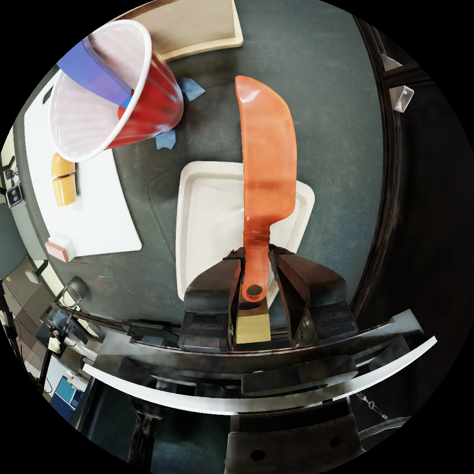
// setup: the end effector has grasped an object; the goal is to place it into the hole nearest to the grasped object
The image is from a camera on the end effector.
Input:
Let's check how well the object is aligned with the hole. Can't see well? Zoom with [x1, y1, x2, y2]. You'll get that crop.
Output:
[180, 210, 310, 340]
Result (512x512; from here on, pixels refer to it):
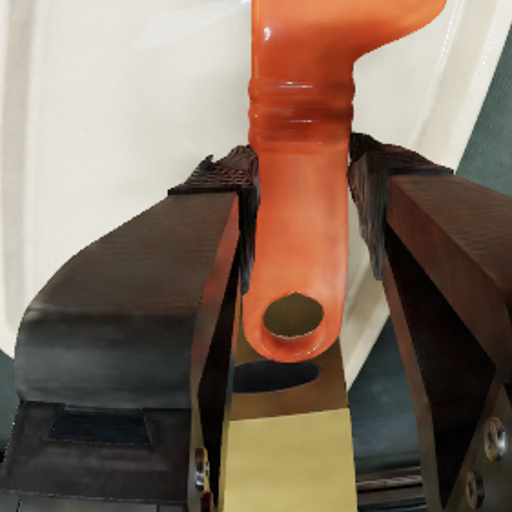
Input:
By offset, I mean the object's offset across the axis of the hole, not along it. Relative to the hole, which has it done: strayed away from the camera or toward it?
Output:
away
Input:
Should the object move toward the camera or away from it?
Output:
toward
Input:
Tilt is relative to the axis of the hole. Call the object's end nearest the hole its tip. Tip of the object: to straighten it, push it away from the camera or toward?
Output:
Away
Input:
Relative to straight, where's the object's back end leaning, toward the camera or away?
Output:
It's leaning away from the camera.
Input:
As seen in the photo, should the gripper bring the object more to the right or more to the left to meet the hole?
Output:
It should bring it more to the left.
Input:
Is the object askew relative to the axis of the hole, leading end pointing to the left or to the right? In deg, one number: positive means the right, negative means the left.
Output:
-11
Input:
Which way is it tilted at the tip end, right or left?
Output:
left
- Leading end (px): (288, 356)
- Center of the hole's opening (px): (264, 375)
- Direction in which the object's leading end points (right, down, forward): [-0.01, 0.91, 0.42]
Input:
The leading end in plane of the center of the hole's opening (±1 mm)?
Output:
Yes
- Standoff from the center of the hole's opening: 1 mm
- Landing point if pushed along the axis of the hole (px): (289, 358)
